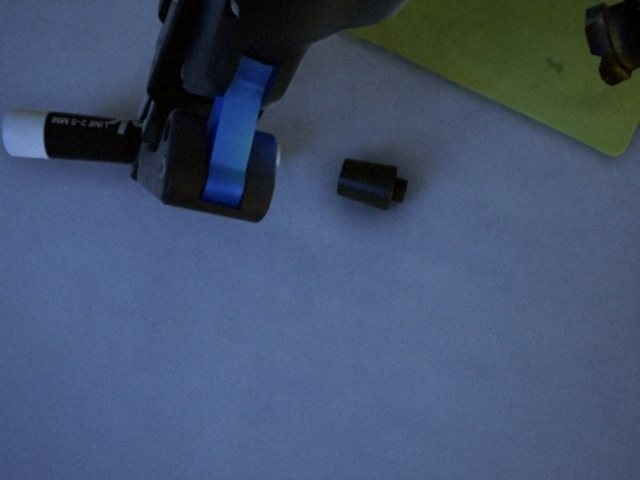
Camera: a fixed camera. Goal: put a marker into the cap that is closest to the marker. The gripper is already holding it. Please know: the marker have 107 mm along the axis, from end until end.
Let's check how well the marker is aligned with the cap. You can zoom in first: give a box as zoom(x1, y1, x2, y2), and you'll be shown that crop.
zoom(250, 130, 370, 250)
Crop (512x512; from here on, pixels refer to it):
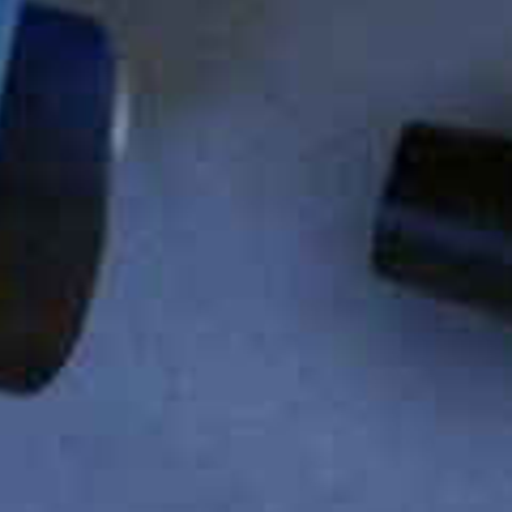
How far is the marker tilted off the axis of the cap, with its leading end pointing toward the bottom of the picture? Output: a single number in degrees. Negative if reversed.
-8.4
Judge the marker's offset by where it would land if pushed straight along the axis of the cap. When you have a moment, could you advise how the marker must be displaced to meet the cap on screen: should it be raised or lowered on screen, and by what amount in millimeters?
Lowered, 2.5 mm
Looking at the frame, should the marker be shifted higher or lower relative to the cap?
Lower
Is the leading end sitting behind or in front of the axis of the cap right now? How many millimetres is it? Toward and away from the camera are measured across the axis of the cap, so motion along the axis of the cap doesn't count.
Can't tell exactly from this view: probably between 13.0 mm in front and 7.0 mm behind. A closer look or another angle would help.
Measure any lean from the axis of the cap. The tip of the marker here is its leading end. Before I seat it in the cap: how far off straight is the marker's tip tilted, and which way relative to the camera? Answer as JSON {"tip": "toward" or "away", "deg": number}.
{"tip": "away", "deg": 15.5}
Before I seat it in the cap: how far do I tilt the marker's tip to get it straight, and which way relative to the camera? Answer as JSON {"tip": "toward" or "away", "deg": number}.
{"tip": "toward", "deg": 15.5}
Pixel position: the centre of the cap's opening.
[389, 198]
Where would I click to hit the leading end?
[127, 109]
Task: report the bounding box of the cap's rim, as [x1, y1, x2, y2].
[371, 126, 408, 269]
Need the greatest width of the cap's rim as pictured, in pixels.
147 px
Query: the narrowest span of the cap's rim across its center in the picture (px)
13 px
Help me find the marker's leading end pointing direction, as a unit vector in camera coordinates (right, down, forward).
[0.99, 0.07, 0.15]
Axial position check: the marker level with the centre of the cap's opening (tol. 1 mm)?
No
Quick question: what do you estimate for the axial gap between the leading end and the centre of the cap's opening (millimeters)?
28.0 mm
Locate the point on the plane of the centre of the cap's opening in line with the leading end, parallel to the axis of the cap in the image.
[396, 173]
